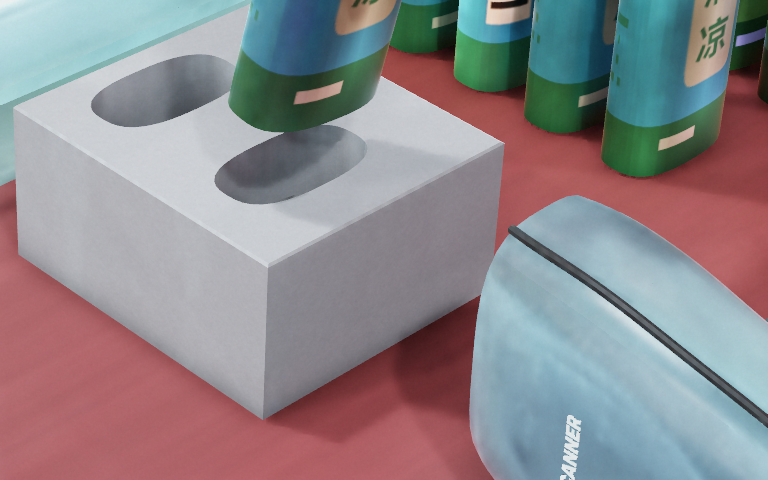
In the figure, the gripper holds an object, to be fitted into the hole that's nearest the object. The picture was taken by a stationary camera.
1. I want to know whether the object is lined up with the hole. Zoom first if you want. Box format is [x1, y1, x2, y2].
[90, 0, 460, 370]
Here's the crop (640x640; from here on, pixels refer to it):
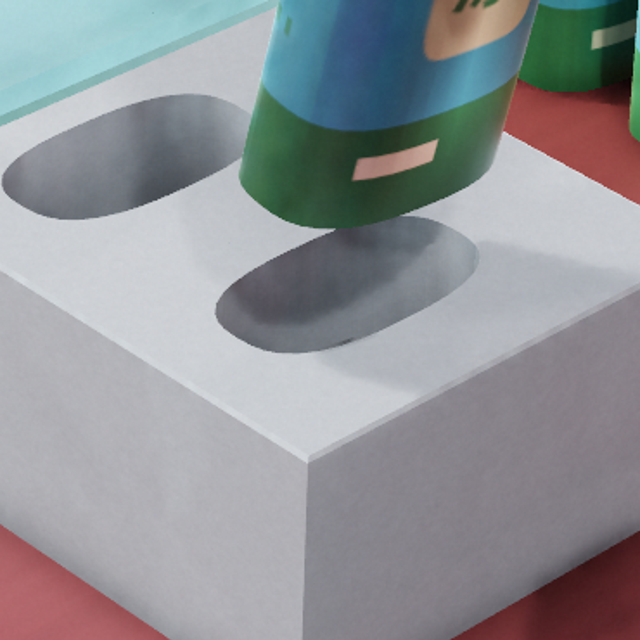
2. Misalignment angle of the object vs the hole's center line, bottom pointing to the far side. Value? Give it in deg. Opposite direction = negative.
3
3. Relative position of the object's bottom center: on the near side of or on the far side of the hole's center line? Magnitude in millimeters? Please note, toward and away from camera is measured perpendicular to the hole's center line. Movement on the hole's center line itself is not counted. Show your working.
Bottom at [369, 162], hole at [348, 283]
Gap along the axis ≈ 19.7 mm
Pushed straight in, it lands at [363, 291]
Its miss has a component of 7.8 px to the near side
Scale that way ≈ 4.11 px/mm
Offset = 7.8 / 4.11 = 1.9 mm
Answer: 1.9 mm to the near side
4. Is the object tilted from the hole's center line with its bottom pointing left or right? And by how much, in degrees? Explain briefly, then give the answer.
Bottom at [369, 162]
20 mm back along its center line: [401, 35]
If it were straight, that would be at [374, 27]
The difference has a component of 27.5 px right
At about 7.92 px/mm, that's 27.5 / 7.92 = 3.5 mm
Its top leans asin(3.5 / 20) = 10° that way, so its bottom points left
Answer: 10° left
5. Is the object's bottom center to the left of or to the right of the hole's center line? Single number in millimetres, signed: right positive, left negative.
2.0
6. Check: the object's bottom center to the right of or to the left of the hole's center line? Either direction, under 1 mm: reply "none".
Right
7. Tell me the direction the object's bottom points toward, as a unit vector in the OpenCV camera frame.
[-0.23, 0.77, 0.60]
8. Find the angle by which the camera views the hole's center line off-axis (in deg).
57
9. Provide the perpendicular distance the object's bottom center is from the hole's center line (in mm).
2.7
